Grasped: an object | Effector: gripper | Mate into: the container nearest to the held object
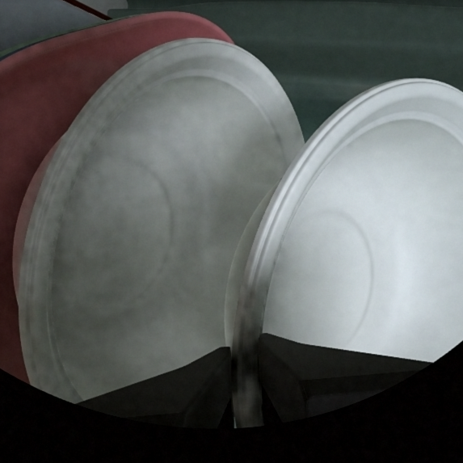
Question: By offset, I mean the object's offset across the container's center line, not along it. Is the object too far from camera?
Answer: Yes
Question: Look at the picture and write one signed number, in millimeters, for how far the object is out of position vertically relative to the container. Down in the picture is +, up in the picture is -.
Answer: +1 mm
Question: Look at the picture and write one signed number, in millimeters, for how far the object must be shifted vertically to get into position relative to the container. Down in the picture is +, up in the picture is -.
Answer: -1 mm
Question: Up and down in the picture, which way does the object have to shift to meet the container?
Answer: Up
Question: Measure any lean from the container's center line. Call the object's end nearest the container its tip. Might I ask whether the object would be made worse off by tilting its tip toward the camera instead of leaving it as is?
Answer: No
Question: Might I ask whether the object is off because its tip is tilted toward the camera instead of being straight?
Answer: No
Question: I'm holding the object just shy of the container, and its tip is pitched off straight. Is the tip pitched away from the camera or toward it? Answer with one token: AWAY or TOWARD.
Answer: AWAY
